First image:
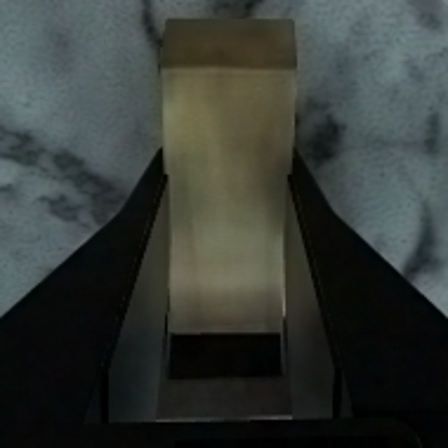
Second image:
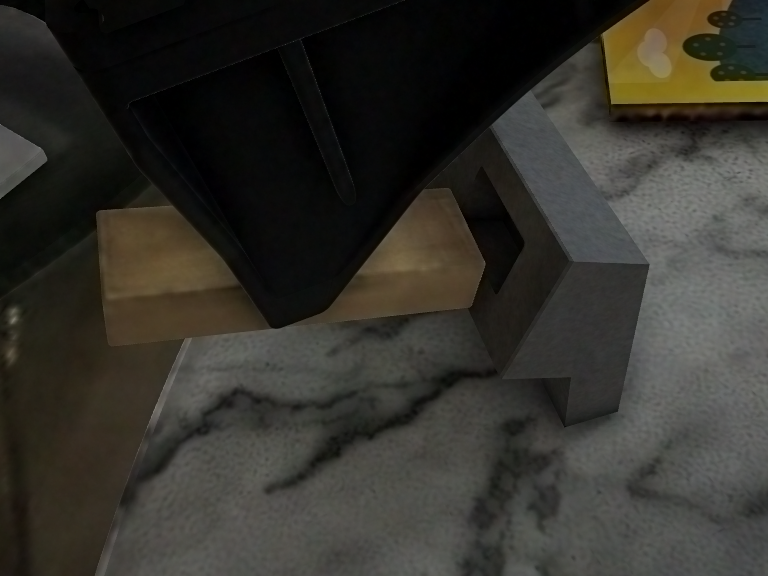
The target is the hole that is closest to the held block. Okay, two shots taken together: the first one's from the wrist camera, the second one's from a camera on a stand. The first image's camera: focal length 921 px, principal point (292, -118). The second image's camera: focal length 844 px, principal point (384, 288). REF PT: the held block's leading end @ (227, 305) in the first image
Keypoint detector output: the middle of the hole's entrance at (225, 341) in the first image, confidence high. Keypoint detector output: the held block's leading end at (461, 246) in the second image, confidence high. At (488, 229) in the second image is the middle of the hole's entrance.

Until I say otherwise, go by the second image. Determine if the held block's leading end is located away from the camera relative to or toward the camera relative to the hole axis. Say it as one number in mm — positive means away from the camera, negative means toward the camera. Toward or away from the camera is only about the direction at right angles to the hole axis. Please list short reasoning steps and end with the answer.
The second image: leading end at (461, 246), hole at (488, 229)
The first image: leading end at (227, 305), hole at (225, 341)
Let g be the gap along the axis, d the offset away from the second image's camera, and s the offset downward in the second image
s ≈ 4.1 mm
In the second image it looks 5.8 mm out along the axis: 0.86 g + 0.51 d - 0.01 s = 5.8
In the first image it looks 0.7 mm across the axis (right is positive): 0.77 d - 0.64 s = 0.7
Solving: g = 4.2 mm, d = 4.3 mm
Answer: +4.3
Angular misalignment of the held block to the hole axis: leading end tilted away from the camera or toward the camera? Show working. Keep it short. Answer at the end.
If it were straight, the held block would be seen about 61° from end-on
It's seen about 68° from end-on
Its back end leans 68 - 61 = 7° away from the camera, so its leading end points toward the camera
Answer: Toward
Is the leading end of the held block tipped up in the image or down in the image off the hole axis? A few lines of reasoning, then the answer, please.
Leading end at (461, 246)
50 mm back along its center line: (233, 266)
If it were straight, that would be at (238, 237)
The difference has a component of 30.1 px down in the image
At about 4.99 px/mm, that's 30.1 / 4.99 = 6.0 mm
Its back end leans asin(6.0 / 50) = 7° that way, so its leading end points up in the image
Answer: Up
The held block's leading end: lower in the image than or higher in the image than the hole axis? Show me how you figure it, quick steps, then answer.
Leading end at (461, 246), hole at (488, 229)
Gap along the axis ≈ 4.2 mm
Pushed straight in, it lands at (477, 247)
Its miss has a component of 18.5 px down in the image
Scale that way ≈ 4.55 px/mm
Offset = 18.5 / 4.55 = 4.1 mm
Answer: Lower
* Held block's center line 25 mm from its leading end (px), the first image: (228, 229)
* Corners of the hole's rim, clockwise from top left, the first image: (168, 308), (282, 305), (285, 375), (164, 379)
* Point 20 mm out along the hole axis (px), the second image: (405, 224)
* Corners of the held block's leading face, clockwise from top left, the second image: (450, 186), (487, 263), (472, 308), (438, 231)
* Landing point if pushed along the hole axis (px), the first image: (228, 314)
